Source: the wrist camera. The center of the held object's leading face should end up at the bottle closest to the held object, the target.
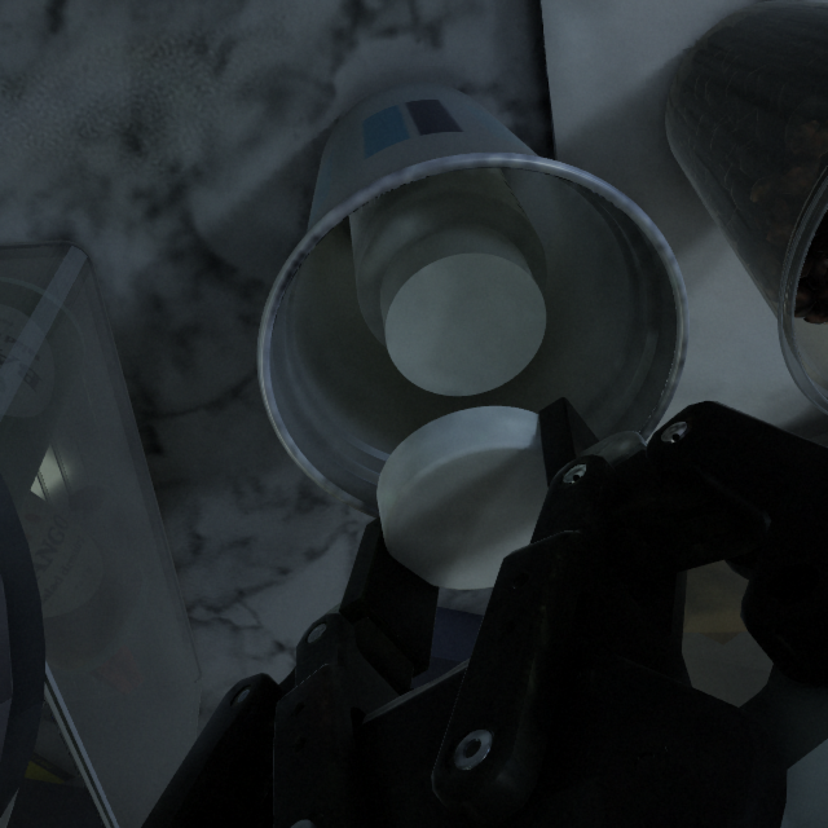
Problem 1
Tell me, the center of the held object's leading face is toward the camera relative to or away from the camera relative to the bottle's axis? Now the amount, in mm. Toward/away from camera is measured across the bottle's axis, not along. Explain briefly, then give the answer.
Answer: Leading end at [476, 483], bottle at [466, 329]
Gap along the axis ≈ 32.2 mm
Pushed straight on, it lands at [456, 403]
Its miss has a component of 69.0 px away from the camera
Scale that way ≈ 3.23 px/mm
Offset = 69.0 / 3.23 = 21.4 mm
So: Away, 21.4 mm

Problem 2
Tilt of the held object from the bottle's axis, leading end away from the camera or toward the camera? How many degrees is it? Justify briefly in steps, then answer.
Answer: If it were straight, the held object would be seen about 42° from end-on
It's seen about 46° from end-on
Its tail end leans 46 - 42 = 4° away from the camera, so its leading end points toward the camera
So: Toward, 4 degrees

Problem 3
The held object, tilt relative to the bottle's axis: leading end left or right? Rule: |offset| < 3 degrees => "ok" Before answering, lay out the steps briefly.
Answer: Leading end at [476, 483]
10 mm back along its center line: [485, 514]
If it were straight, that would be at [484, 512]
The difference has a component of 1.2 px right
At about 4.48 px/mm, that's 1.2 / 4.48 = 0.3 mm
Its tail end leans asin(0.3 / 10) = 2° that way, so its leading end points left
So: ok
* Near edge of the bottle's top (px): [446, 256]
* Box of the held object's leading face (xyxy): [376, 404, 573, 550]
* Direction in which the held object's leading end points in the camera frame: [-0.15, -0.63, 0.76]
